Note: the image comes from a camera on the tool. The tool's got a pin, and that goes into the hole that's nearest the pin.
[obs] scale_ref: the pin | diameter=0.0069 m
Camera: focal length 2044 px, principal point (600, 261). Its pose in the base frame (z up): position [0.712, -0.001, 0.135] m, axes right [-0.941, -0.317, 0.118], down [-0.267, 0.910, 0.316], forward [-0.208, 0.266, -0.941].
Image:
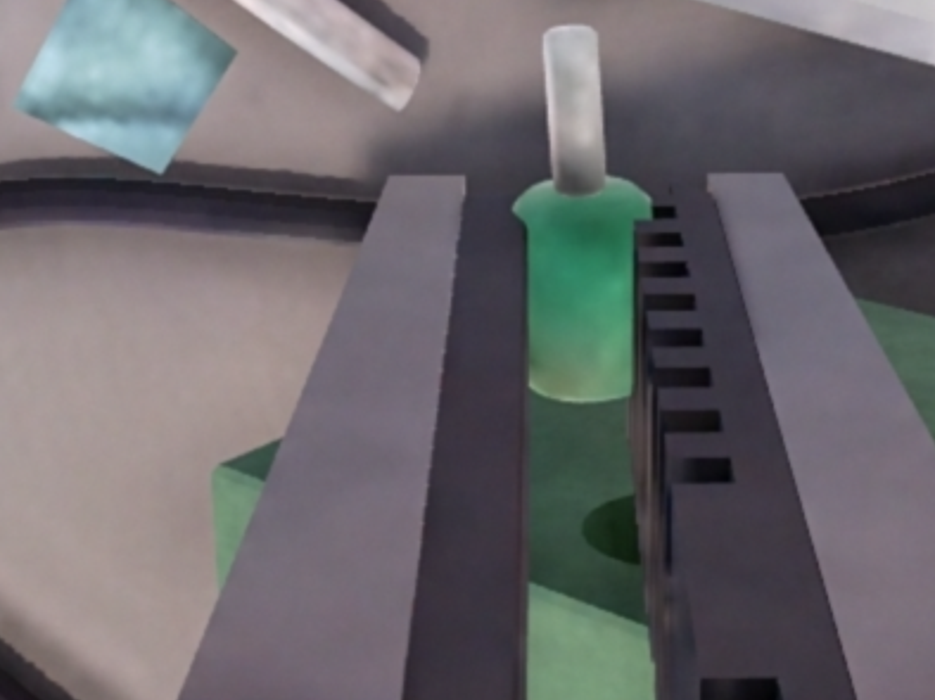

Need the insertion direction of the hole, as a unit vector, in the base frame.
[-0.32, 0.95, 0.00]
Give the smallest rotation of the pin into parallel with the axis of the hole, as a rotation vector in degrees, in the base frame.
[0, 0, -4]
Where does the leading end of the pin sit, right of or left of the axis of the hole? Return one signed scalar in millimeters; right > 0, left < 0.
-3.7
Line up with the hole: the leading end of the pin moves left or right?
Right
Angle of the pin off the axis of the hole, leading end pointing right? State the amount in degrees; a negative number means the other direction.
4
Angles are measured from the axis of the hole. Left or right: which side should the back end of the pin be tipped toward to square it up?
Right
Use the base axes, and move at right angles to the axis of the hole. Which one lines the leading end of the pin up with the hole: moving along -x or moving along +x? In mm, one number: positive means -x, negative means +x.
4.1
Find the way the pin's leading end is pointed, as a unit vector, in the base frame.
[-0.38, 0.93, 0.01]
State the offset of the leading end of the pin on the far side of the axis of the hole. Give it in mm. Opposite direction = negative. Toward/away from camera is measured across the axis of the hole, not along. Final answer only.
-4.6
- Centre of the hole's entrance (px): (667, 528)
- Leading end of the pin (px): (592, 378)
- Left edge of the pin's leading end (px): (518, 382)
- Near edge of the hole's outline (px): (668, 568)
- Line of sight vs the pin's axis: 68°
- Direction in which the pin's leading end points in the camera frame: [0.06, 0.95, 0.32]
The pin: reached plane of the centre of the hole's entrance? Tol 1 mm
No
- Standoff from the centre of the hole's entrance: 9.9 mm
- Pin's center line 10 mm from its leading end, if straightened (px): (593, 172)
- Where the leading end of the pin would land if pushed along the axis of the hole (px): (592, 569)
